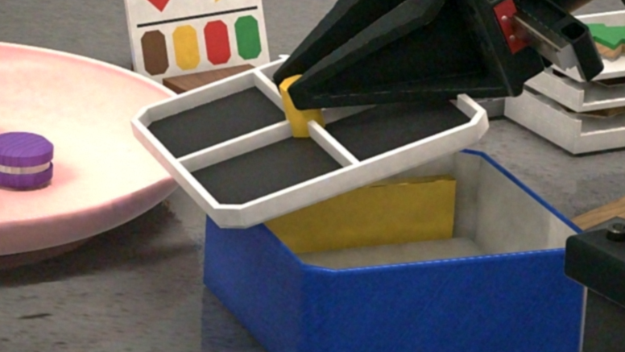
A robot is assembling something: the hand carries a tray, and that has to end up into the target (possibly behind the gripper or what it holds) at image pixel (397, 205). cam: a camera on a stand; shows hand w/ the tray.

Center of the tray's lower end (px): (308, 136)
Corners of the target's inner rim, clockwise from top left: (206, 167), (473, 145), (597, 244), (312, 271)
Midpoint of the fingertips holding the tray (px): (284, 97)
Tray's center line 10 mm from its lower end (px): (303, 112)
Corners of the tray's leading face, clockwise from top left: (129, 133), (383, 44), (497, 138), (226, 236)
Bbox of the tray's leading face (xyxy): [129, 44, 497, 236]
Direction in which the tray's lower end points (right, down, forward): [0.18, 0.88, 0.43]
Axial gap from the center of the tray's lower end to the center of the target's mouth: 21.2 mm
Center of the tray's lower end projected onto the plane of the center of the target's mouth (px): (306, 188)

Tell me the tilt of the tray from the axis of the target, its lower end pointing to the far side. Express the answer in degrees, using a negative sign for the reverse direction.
7

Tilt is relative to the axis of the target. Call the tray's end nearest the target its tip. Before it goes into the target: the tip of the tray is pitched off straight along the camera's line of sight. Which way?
Away from the lens

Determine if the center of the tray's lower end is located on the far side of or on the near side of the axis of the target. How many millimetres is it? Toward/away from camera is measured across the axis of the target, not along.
Far side, 12.7 mm

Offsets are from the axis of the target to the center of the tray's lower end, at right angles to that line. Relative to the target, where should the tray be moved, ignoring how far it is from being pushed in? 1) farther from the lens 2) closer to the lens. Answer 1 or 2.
2
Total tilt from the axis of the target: 16°
